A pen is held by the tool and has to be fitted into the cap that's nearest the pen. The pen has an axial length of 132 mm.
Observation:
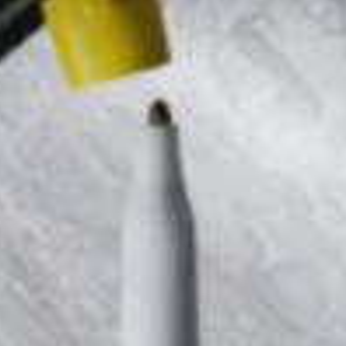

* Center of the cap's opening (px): (121, 76)
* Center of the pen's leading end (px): (159, 99)
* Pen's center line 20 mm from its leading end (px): (159, 283)
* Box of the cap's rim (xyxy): [75, 64, 166, 88]
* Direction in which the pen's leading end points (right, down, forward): [0.00, -1.00, 0.03]
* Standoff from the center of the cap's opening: 3.7 mm
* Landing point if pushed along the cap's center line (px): (150, 66)
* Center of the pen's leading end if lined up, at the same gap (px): (130, 111)
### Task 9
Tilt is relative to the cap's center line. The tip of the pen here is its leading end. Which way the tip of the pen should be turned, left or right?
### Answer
It should be turned to the left.
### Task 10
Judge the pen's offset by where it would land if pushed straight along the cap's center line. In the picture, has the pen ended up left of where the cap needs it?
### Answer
No
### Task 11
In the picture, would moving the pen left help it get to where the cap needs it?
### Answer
Yes
